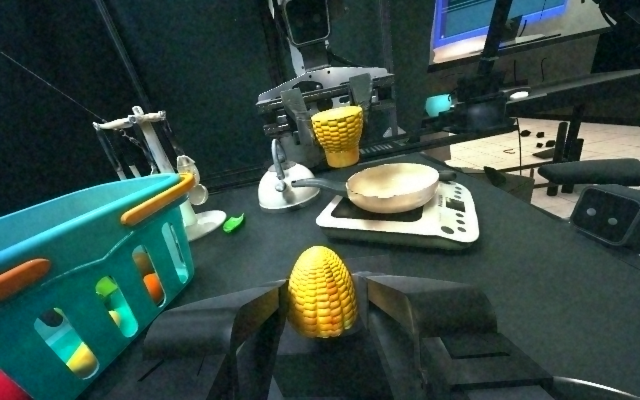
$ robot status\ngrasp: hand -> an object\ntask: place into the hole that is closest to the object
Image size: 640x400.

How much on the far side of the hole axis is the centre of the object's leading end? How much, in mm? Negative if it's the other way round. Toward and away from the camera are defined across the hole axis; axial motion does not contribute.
-20

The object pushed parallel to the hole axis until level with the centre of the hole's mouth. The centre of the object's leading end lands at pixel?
(330, 338)

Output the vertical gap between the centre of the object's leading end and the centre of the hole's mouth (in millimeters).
24 mm

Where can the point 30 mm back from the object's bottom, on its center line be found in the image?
(318, 262)

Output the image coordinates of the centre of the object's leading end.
(322, 310)

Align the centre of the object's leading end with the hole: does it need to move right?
yes

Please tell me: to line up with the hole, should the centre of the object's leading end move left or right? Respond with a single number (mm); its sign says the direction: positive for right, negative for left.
11

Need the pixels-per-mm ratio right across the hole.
1.5

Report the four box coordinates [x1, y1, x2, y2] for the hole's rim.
[309, 283, 370, 336]

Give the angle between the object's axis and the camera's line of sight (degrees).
50°

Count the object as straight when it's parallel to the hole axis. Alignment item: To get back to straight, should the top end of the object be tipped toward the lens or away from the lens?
The top end should be tipped 8° toward the lens.

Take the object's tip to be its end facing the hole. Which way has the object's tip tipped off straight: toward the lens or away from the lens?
Toward the lens, by 8°.

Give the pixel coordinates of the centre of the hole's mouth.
(339, 307)

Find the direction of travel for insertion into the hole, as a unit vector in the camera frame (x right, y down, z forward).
[0.20, 0.90, 0.40]
